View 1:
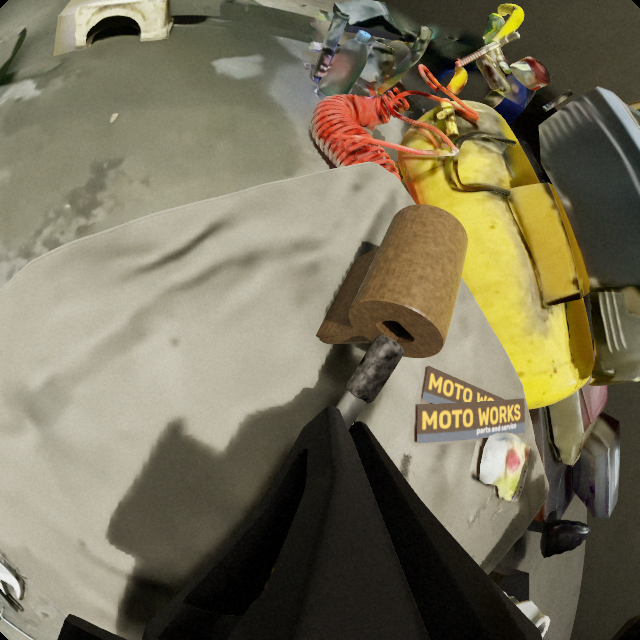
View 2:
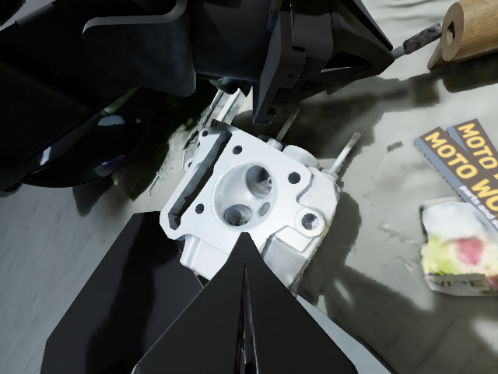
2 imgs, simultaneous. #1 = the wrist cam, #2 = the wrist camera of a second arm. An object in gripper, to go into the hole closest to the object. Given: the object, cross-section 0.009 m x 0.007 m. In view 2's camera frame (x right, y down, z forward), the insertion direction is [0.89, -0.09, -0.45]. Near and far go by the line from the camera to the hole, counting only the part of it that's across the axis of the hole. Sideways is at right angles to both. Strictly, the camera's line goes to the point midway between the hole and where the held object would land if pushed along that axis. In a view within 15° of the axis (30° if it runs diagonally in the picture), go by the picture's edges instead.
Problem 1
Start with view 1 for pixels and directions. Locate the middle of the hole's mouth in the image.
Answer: [394, 332]

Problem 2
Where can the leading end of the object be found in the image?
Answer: [393, 340]

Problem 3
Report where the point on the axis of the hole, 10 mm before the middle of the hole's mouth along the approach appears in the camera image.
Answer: [384, 359]

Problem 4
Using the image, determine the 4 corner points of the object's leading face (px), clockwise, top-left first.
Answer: [377, 331], [391, 336], [408, 350], [395, 344]

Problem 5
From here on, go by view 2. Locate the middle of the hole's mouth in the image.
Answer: [450, 33]

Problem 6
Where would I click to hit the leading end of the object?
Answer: [441, 28]

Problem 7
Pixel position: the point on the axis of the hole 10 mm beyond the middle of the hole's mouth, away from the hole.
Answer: [430, 40]

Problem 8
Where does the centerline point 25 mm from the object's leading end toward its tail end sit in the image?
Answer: [395, 54]

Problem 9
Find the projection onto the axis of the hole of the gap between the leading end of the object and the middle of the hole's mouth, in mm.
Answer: 5.7

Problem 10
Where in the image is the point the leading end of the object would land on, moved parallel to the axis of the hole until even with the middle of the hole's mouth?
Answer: [453, 24]

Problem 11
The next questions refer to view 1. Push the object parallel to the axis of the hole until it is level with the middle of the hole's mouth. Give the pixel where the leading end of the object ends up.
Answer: [399, 325]

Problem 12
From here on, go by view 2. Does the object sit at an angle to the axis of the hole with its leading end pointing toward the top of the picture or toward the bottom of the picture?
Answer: Up

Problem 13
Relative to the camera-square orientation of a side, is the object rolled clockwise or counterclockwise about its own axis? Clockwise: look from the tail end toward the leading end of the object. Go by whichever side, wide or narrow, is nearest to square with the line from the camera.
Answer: Counterclockwise

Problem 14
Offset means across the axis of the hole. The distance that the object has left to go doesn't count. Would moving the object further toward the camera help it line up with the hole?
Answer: No

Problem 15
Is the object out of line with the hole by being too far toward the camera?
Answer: Yes

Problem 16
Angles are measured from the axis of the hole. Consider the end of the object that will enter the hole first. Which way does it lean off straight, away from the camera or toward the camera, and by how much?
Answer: Toward the camera, 17°

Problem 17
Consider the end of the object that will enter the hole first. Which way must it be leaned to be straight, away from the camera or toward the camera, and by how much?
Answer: Away from the camera, 17°

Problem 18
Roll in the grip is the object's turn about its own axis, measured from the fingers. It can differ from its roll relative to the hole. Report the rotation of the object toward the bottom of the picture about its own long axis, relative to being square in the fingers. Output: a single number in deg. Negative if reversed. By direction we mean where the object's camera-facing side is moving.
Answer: 14

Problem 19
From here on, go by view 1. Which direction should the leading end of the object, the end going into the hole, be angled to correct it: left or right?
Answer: left

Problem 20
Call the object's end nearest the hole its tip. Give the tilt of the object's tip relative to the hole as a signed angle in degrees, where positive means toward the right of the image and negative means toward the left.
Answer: +11°
